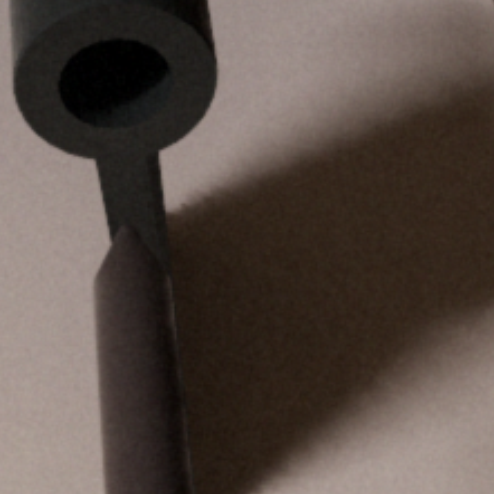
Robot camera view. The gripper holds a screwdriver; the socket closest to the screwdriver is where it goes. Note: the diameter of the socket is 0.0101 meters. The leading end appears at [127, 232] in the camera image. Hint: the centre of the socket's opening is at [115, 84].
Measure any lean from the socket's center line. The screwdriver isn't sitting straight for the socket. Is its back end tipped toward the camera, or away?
Toward
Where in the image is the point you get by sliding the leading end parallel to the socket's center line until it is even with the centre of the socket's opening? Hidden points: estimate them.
[116, 120]
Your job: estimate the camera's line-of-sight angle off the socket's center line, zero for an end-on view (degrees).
39
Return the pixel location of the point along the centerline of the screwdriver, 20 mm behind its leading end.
[139, 377]
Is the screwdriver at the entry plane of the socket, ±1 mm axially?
no
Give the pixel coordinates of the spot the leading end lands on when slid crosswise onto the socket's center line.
[126, 196]
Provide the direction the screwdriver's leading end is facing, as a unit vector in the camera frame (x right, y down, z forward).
[-0.01, -0.57, 0.82]
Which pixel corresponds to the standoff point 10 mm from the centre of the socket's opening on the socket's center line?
[123, 158]
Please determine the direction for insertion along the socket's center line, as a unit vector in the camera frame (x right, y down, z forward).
[-0.03, -0.68, 0.73]
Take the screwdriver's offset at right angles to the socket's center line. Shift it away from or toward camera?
Toward
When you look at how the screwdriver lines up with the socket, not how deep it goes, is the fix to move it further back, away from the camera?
No
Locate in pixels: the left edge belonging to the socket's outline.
[58, 90]
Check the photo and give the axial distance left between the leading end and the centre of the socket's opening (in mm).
14.9
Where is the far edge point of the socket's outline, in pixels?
[120, 128]
